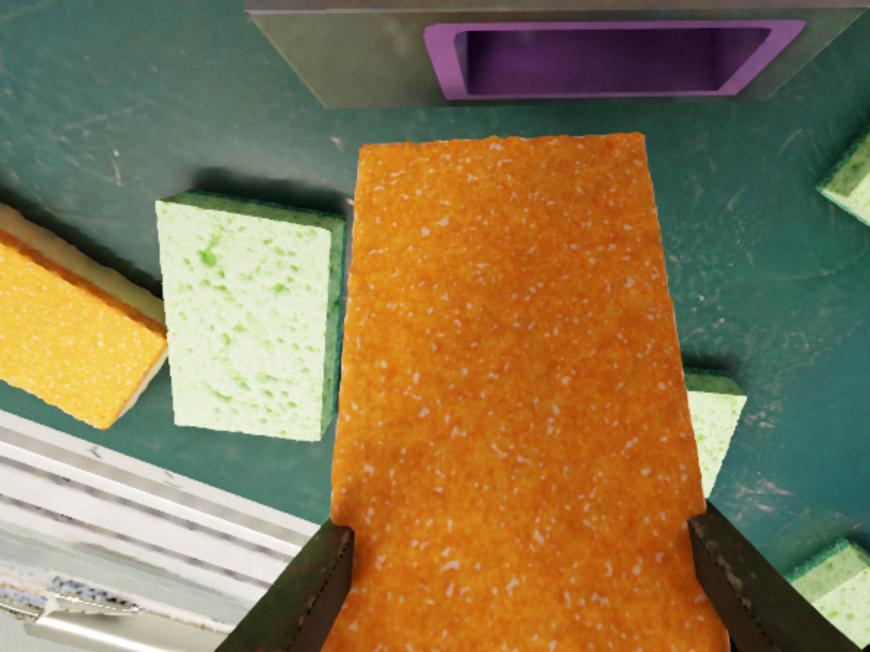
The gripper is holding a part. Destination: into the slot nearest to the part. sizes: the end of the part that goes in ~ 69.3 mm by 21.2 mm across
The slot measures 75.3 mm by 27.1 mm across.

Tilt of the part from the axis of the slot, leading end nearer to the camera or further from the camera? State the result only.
further

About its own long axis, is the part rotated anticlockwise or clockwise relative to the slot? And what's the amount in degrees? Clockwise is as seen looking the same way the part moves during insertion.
1° anticlockwise

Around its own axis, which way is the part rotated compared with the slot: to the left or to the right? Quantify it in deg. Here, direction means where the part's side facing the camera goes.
1° left

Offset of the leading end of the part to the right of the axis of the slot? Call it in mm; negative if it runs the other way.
-27.2

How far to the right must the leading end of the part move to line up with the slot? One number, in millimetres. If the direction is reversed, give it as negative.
27.2

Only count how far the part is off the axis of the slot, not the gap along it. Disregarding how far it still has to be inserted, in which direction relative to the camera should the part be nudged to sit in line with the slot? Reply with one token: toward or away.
toward

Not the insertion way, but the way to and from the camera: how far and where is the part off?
2.2 mm too far from the camera

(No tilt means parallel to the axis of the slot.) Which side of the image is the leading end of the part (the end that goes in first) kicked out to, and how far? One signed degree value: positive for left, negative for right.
2°

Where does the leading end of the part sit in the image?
(503, 156)

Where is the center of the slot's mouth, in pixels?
(603, 64)

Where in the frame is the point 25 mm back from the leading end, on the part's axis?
(507, 246)

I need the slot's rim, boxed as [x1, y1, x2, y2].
[452, 26, 776, 95]

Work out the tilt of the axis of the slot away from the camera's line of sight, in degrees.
57

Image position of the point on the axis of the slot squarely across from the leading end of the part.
(609, 145)

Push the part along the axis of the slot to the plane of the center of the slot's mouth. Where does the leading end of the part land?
(501, 78)

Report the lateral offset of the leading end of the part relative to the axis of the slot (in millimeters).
27.3

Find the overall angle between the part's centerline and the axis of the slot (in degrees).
8
